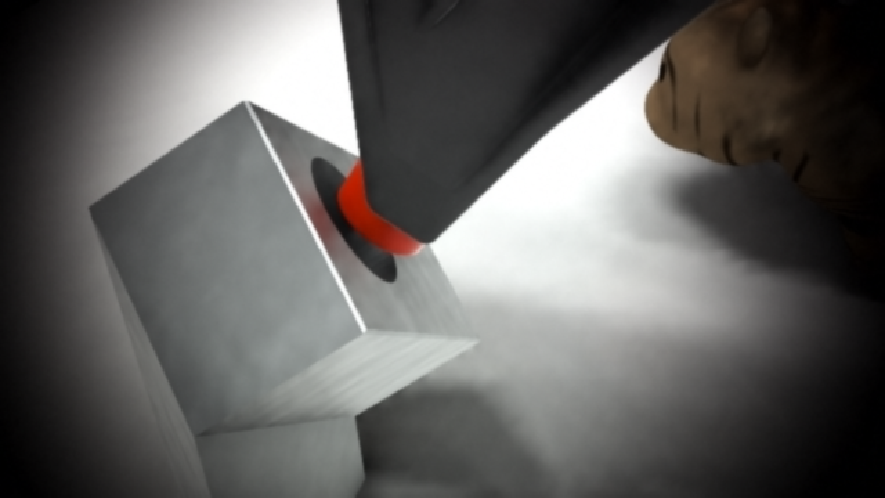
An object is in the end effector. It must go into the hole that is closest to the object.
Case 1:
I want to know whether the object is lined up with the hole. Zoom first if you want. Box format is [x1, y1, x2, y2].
[240, 110, 480, 350]
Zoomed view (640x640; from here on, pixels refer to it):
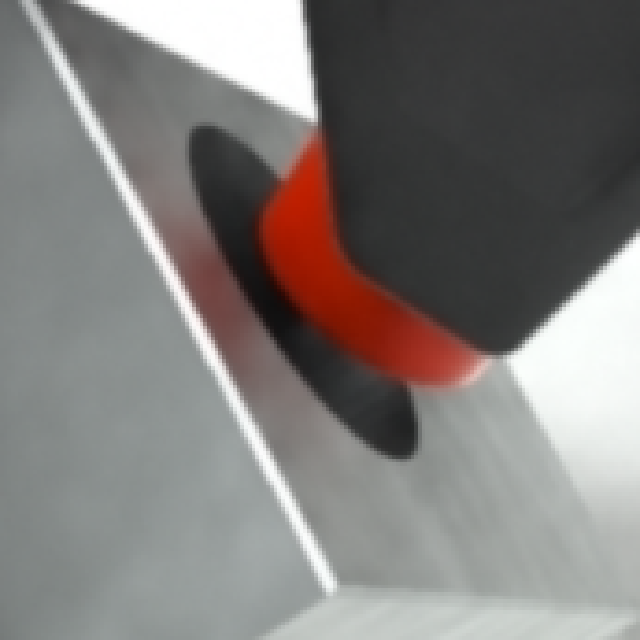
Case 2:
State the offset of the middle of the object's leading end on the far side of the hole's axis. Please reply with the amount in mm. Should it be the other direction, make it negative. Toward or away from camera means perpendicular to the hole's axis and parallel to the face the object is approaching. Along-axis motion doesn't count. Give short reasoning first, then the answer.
Leading end at (370, 294), hole at (306, 291)
Gap along the axis ≈ 3.7 mm
Pushed straight in, it lands at (322, 325)
Its miss has a component of 4.7 px nearer to the camera
Scale that way ≈ 4.12 px/mm
Offset = 4.7 / 4.12 = 1.1 mm
=> -1.1
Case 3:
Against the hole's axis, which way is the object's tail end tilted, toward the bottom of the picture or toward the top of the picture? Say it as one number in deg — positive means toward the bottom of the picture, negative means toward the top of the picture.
-18
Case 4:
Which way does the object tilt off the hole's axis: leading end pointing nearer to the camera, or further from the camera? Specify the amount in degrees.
Further, 14 degrees
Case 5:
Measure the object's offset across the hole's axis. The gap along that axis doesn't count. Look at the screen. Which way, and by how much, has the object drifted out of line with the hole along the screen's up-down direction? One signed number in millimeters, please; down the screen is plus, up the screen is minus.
+2.3 mm
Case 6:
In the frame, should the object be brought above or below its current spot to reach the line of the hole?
Above
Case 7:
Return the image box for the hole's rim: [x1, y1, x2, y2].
[188, 125, 418, 460]
